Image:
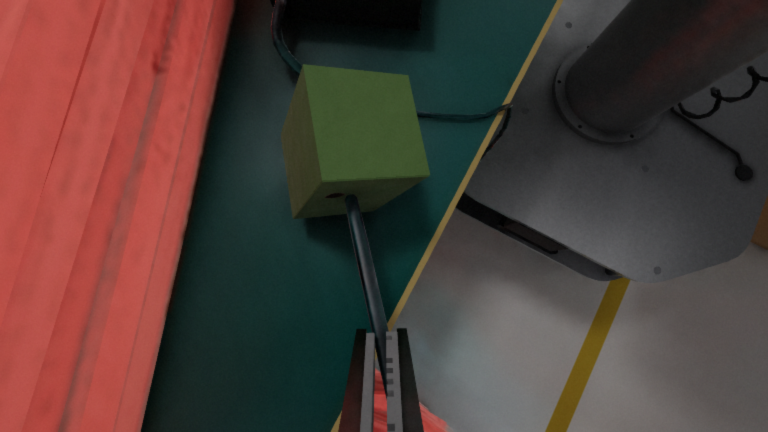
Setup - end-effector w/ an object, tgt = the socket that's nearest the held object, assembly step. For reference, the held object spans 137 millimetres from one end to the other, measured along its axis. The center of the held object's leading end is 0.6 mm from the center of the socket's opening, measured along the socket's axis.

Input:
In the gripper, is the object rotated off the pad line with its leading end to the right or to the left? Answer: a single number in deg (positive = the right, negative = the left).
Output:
-13
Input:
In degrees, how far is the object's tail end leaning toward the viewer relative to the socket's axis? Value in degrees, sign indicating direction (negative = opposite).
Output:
4
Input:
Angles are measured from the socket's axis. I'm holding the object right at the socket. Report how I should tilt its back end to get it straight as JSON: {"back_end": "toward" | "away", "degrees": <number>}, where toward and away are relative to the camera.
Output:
{"back_end": "away", "degrees": 4}
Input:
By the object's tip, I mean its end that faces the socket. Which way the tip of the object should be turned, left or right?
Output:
It should be turned to the right.
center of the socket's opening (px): (334, 195)
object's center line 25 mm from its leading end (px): (363, 253)
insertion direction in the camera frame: [-0.19, -0.97, 0.16]
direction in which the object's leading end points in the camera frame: [-0.23, -0.95, 0.23]
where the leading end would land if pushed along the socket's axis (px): (350, 194)
